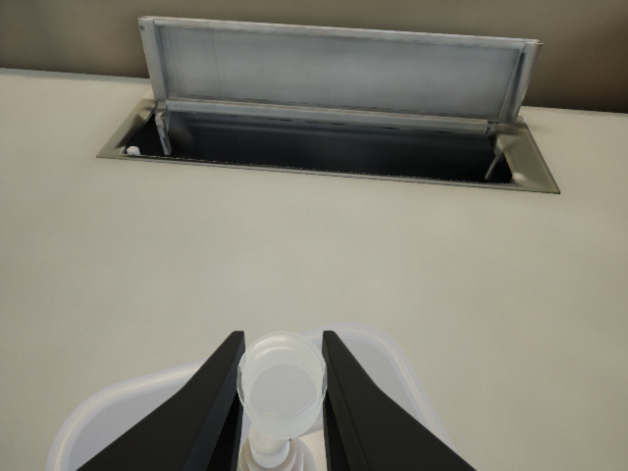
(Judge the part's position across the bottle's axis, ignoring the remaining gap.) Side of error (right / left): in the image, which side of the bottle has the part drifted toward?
Right
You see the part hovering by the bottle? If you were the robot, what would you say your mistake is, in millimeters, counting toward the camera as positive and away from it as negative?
+2 mm
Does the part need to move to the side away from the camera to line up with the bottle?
Yes
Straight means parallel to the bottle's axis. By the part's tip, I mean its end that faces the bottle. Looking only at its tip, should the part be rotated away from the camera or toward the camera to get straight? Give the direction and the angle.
Toward the camera, 13°
